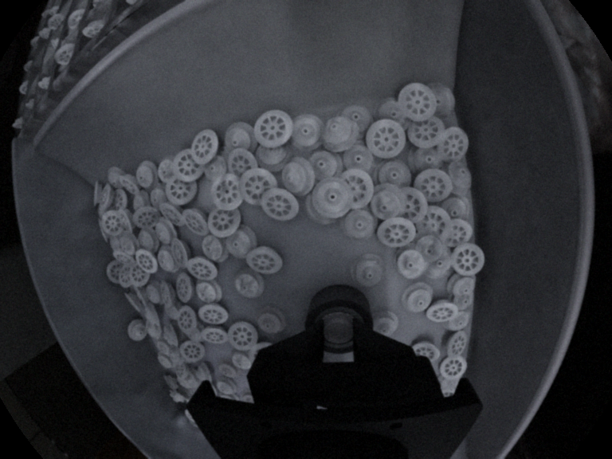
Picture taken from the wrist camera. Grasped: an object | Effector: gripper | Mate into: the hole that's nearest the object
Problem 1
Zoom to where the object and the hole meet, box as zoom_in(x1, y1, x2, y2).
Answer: zoom_in(280, 270, 380, 370)
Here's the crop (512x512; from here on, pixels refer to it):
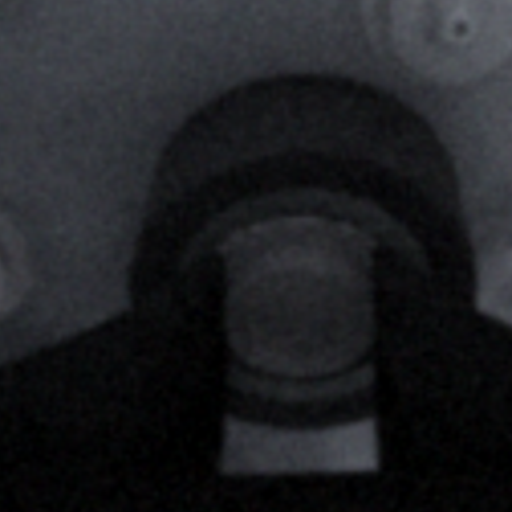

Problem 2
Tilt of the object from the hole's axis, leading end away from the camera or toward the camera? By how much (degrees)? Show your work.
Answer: Leading end at (300, 290)
10 mm back along its center line: (299, 339)
If it were straight, that would be at (299, 331)
The difference has a component of 7.8 px away from the camera
At about 5.93 px/mm, that's 7.8 / 5.93 = 1.3 mm
Its rear end leans asin(1.3 / 10) = 7° that way, so its leading end points toward the camera
Answer: toward, 7°

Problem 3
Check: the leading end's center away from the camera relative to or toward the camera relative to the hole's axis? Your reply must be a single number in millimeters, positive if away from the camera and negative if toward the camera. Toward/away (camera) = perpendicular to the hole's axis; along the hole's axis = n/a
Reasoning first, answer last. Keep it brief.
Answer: Leading end at (300, 290), hole at (302, 301)
Gap along the axis ≈ 7.0 mm
Pushed straight in, it lands at (301, 263)
Its miss has a component of 38.5 px toward the camera
Scale that way ≈ 5.6 px/mm
Offset = 38.5 / 5.6 = 6.9 mm
Answer: -6.9
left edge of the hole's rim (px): (197, 299)
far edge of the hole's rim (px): (300, 382)
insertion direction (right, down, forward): [0.13, -0.20, 0.97]
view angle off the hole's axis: 35°
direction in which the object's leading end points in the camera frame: [0.12, -0.32, 0.94]
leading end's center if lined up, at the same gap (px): (302, 329)
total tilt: 8°
